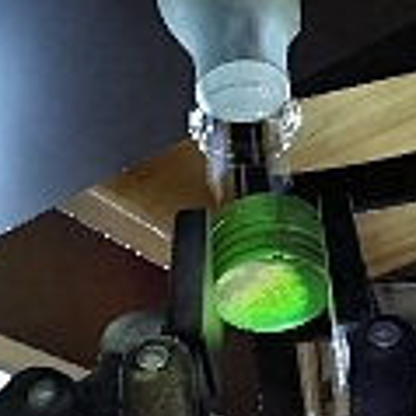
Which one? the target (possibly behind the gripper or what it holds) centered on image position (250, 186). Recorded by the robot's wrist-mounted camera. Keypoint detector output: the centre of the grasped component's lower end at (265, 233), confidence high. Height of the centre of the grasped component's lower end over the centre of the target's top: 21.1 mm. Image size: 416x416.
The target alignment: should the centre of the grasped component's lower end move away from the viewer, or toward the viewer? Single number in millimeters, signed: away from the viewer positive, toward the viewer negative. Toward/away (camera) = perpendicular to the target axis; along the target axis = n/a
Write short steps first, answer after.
Leading end at (265, 233), target at (250, 186)
Gap along the axis ≈ 21.1 mm
Pushed straight on, it lands at (258, 155)
Its miss has a component of 30.0 px toward the viewer
Scale that way ≈ 2.41 px/mm
Offset = 30.0 / 2.41 = 12.4 mm
Answer: +12.4
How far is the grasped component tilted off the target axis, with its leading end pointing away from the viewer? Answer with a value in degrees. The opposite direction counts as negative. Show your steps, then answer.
If it were straight, the grasped component would be seen about 60° from end-on
It's seen about 49° from end-on
Its back end leans 60 - 49 = 11° toward the viewer, so its leading end points away from the viewer
Answer: +11
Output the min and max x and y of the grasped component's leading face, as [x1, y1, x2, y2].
[206, 192, 325, 270]
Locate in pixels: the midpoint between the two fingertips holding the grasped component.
(267, 233)
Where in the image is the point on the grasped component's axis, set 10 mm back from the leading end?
(269, 269)
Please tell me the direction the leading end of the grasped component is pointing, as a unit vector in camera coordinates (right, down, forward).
[-0.07, -0.62, 0.78]
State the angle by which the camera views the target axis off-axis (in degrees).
56
